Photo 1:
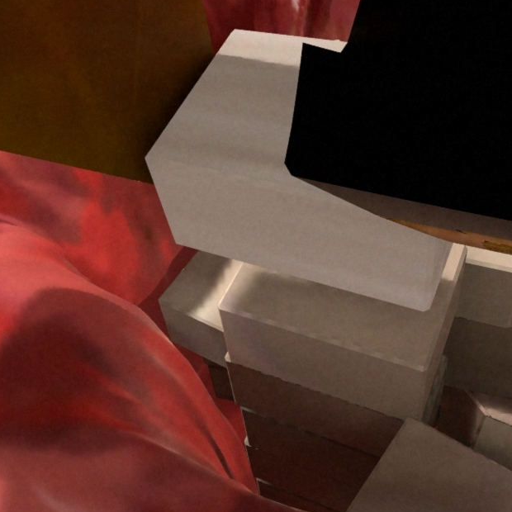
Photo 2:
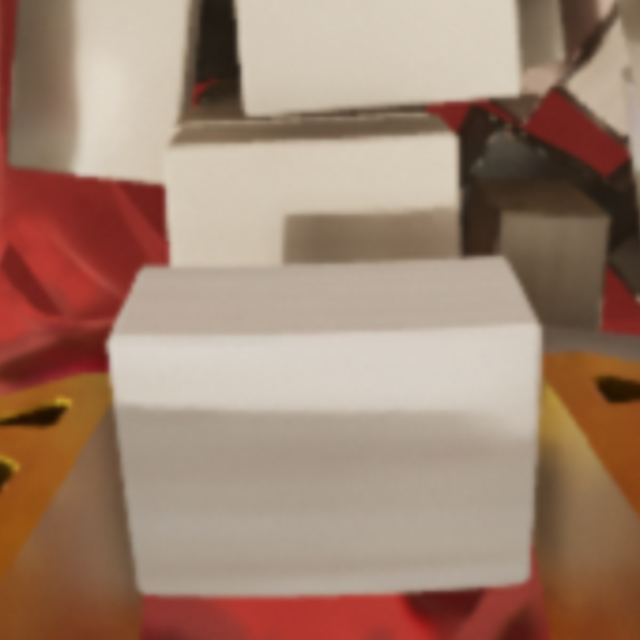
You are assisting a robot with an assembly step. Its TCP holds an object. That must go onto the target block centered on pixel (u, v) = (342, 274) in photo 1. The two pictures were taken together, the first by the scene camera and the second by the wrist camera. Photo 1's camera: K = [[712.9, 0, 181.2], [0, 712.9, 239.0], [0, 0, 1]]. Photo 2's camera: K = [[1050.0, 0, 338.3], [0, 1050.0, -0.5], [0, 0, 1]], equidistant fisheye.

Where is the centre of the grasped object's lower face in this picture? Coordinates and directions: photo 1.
(326, 202)

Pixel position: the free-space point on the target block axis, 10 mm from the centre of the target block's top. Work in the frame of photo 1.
(341, 235)

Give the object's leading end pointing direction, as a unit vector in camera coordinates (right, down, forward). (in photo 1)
[0.22, 0.62, 0.75]

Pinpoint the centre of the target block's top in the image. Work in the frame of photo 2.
(315, 250)

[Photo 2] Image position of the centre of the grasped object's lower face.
(327, 386)

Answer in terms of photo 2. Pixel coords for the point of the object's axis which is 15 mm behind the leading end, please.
(329, 463)

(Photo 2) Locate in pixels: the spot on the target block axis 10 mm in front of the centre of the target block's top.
(316, 274)

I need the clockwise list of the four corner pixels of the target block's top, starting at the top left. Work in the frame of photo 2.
(160, 144), (460, 132), (464, 347), (176, 359)

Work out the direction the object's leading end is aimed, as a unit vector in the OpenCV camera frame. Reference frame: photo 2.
[-0.02, -0.10, 0.99]

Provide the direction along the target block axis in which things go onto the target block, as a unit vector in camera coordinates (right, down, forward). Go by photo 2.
[-0.03, -0.03, 1.00]

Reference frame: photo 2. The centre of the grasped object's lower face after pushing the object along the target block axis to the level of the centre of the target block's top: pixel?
(323, 309)

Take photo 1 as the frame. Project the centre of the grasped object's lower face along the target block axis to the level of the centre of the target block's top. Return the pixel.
(330, 309)

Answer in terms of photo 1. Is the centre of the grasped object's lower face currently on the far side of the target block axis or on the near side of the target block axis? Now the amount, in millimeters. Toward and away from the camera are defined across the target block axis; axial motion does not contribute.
Near side, 7.3 mm

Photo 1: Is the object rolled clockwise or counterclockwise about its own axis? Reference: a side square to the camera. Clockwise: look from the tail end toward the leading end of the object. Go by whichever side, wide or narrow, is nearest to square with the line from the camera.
Clockwise

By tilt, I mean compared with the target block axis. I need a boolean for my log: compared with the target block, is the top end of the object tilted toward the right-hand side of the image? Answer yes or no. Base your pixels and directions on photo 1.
no

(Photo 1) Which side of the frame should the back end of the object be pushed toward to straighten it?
Right

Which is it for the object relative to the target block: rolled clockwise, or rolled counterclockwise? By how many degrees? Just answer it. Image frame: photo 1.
Clockwise, 1°

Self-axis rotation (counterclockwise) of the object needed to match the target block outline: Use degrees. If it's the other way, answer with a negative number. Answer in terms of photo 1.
+1

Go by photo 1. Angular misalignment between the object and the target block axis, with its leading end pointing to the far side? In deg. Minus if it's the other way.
+4

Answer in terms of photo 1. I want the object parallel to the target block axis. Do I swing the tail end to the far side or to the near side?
Far side

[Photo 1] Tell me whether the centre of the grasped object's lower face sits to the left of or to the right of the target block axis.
Left

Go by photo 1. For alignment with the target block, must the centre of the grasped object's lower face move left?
No
